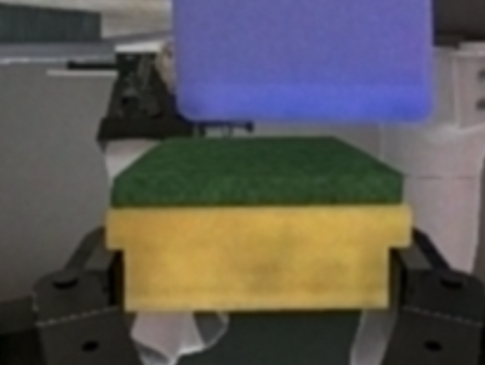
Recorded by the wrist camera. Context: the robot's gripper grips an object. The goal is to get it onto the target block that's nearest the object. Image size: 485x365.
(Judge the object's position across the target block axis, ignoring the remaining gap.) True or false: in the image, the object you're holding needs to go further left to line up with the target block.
False

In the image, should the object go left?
No
